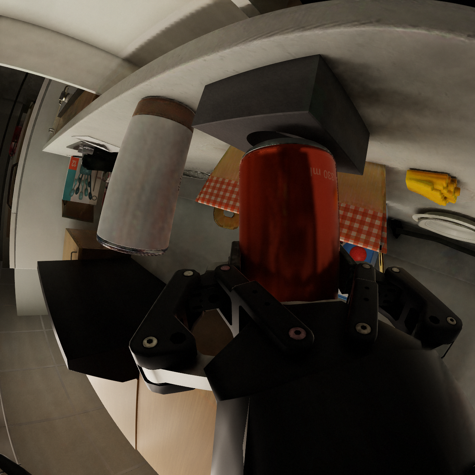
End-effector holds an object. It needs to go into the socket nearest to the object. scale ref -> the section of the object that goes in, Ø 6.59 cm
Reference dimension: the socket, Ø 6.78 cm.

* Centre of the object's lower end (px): [287, 152]
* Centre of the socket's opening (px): [288, 149]
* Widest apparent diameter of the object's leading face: 79 px
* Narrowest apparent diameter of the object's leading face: 29 px
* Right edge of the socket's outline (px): [329, 161]
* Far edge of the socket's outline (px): [285, 159]
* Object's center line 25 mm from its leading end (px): [288, 187]
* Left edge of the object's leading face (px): [247, 153]
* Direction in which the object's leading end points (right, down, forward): [0.00, -1.00, 0.02]
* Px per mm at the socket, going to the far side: 0.4
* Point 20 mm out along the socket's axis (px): [282, 173]
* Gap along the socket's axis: 9 mm
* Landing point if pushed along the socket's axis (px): [290, 140]
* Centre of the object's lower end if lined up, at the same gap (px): [285, 160]
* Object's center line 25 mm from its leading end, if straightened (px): [278, 186]
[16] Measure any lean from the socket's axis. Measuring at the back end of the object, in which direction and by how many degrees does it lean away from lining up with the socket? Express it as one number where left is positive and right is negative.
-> -16°
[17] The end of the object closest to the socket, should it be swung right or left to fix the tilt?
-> It should be swung right.
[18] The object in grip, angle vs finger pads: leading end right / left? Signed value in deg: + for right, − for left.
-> -1
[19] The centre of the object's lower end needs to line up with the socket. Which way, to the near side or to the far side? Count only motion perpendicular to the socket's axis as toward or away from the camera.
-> Far side
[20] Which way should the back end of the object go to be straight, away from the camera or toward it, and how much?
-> Away from the camera, 5 degrees.
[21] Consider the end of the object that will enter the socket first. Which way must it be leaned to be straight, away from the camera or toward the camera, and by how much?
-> Toward the camera, 5°
